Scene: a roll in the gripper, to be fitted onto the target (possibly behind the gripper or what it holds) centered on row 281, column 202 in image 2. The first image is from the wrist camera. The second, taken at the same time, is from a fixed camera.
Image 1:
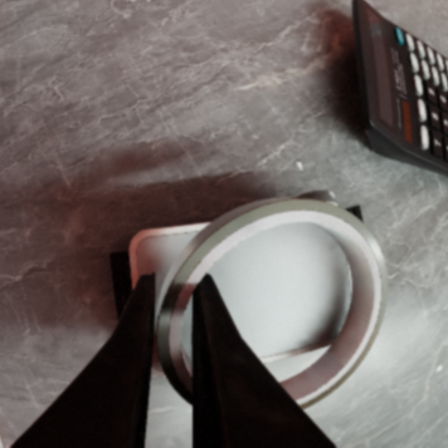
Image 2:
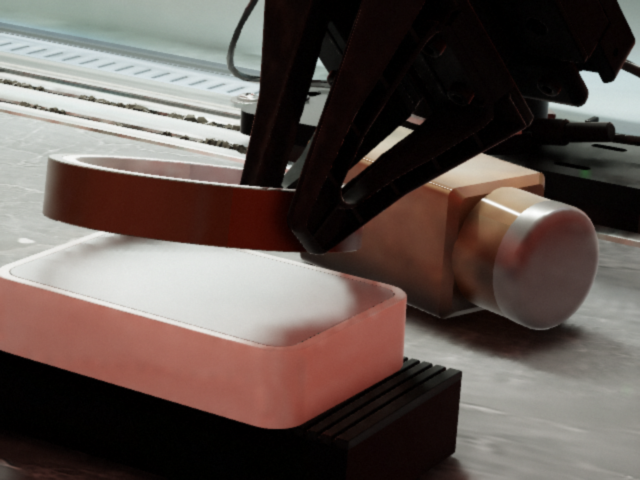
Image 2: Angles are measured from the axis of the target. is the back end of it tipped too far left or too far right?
right
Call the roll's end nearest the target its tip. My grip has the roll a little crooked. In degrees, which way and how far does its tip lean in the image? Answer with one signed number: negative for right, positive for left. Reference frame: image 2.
3°
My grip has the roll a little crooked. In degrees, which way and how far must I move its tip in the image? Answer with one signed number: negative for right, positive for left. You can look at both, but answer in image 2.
-3°
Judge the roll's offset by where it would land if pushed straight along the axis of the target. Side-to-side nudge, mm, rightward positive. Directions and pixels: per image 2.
0.6 mm
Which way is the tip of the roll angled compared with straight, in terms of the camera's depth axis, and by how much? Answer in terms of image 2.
Toward the camera, 12°
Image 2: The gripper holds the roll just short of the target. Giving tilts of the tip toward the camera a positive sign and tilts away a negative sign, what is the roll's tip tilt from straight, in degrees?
+12°
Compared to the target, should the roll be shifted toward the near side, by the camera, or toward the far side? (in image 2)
Toward the near side, 8.4 mm.
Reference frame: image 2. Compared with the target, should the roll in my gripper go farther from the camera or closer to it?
It should go closer to the camera.
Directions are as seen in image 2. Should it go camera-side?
Yes.
